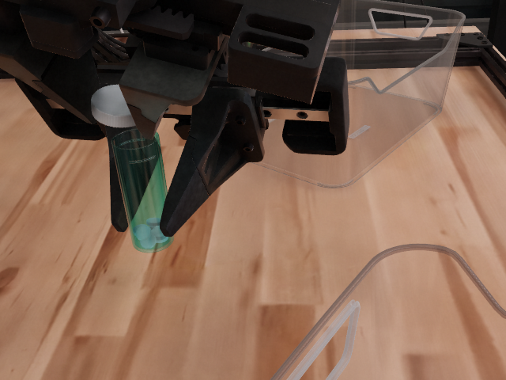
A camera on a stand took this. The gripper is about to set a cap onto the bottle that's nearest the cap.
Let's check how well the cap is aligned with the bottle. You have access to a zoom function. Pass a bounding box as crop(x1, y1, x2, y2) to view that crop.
crop(60, 80, 180, 200)
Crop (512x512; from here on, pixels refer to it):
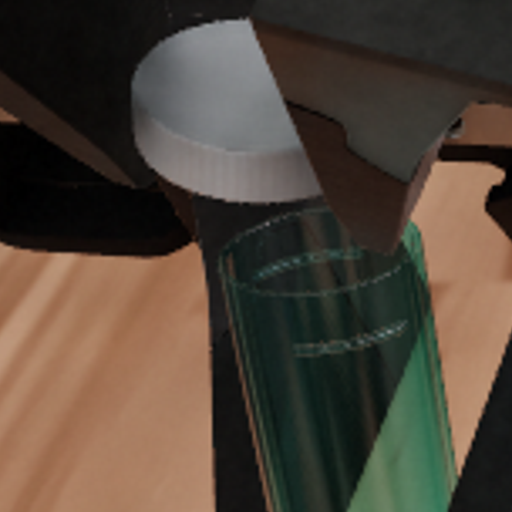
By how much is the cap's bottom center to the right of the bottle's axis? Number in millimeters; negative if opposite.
-4.4
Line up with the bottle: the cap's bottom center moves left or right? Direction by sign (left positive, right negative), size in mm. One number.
-4.4
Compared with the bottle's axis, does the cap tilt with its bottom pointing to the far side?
yes
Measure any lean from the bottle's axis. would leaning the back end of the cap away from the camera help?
yes
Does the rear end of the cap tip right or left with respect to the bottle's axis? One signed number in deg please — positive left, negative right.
-7.4
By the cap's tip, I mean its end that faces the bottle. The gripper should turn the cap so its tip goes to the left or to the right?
So the tip goes to the right.
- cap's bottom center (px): (258, 133)
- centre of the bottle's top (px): (319, 247)
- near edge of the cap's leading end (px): (266, 205)
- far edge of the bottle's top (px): (311, 206)
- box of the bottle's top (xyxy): [216, 204, 422, 294]
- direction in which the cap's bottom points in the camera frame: [-0.13, 0.74, 0.65]
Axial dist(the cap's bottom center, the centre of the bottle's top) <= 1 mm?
no
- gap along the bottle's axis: 14.1 mm
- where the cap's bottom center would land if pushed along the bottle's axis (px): (279, 250)
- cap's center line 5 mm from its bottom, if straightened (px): (251, 91)
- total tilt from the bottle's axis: 14.4°
